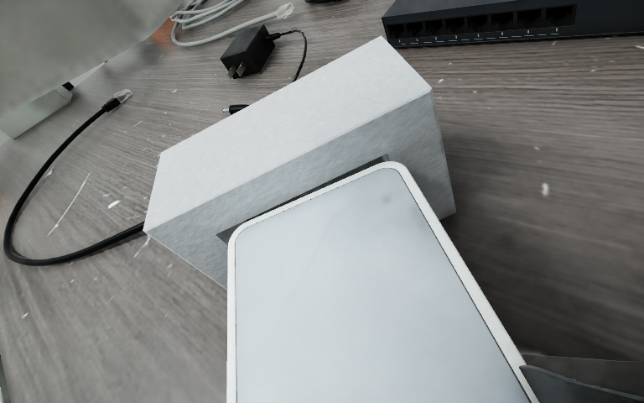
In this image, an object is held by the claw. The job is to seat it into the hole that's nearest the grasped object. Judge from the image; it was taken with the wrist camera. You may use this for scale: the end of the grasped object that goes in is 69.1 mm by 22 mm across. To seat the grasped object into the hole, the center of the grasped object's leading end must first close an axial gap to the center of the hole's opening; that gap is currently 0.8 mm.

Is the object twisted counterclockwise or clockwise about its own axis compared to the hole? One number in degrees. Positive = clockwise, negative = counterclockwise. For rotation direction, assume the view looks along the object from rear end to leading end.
1.6

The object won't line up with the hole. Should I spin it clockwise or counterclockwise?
Spin it 1.6° counterclockwise.

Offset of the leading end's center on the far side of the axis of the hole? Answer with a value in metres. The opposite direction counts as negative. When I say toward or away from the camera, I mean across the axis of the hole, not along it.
-0.0017

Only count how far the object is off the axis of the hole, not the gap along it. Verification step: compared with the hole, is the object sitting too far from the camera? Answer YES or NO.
NO

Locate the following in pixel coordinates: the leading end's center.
[320, 210]

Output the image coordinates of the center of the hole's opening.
[311, 214]

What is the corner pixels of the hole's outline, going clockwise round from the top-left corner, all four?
[215, 234], [387, 153], [403, 195], [249, 264]

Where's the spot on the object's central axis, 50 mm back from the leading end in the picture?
[354, 334]

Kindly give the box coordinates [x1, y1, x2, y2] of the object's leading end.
[235, 157, 401, 254]

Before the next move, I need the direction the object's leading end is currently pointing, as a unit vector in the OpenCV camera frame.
[-0.19, -0.68, 0.71]

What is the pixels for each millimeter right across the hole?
2.6

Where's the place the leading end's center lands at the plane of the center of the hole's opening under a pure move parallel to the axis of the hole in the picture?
[320, 209]
